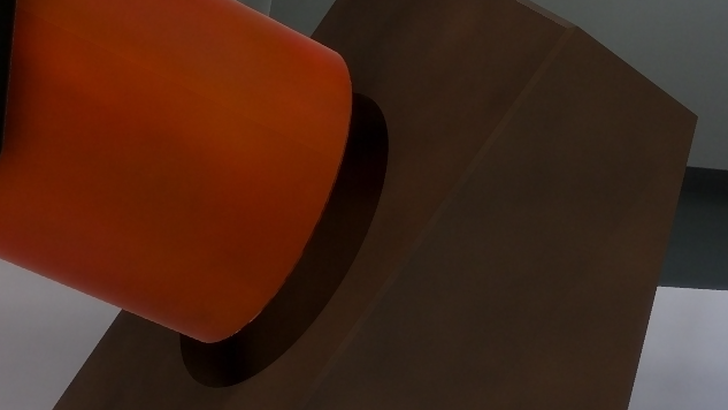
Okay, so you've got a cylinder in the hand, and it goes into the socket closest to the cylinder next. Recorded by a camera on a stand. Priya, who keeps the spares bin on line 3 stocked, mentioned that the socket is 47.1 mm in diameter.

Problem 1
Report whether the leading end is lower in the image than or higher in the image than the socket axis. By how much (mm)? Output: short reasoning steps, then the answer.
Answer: Leading end at [265, 194], socket at [278, 235]
Gap along the axis ≈ 4.3 mm
Pushed straight in, it lands at [288, 208]
Its miss has a component of 28.5 px up in the image
Scale that way ≈ 6.98 px/mm
Offset = 28.5 / 6.98 = 4.1 mm
Final answer: Higher, 4.1 mm
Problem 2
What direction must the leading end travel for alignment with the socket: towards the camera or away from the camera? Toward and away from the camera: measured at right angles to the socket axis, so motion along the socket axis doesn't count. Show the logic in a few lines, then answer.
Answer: Leading end at [265, 194], socket at [278, 235]
Gap along the axis ≈ 4.3 mm
Pushed straight in, it lands at [288, 208]
Its miss has a component of 5.1 px away from the camera
Scale that way ≈ 2.95 px/mm
Offset = 5.1 / 2.95 = 1.7 mm
Final answer: Towards
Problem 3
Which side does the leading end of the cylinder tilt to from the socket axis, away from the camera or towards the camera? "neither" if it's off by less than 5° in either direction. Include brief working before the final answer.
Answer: If it were straight, the cylinder would be seen about 66° from end-on
It's seen about 69° from end-on
Its rear end leans 69 - 66 = 3° away from the camera, so its leading end points towards the camera
Final answer: neither
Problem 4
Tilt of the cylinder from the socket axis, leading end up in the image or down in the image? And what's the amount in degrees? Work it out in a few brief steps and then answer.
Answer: Leading end at [265, 194]
30 mm back along its center line: [76, 107]
If it were straight, that would be at [90, 88]
The difference has a component of 23.4 px down in the image
At about 7.42 px/mm, that's 23.4 / 7.42 = 3.2 mm
Its rear end leans asin(3.2 / 30) = 6° that way, so its leading end points up in the image
Final answer: Up, 6°
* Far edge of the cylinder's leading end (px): [220, 168]
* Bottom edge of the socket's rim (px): [193, 378]
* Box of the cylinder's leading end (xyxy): [186, 50, 354, 343]
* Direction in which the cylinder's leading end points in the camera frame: [0.84, 0.40, 0.36]
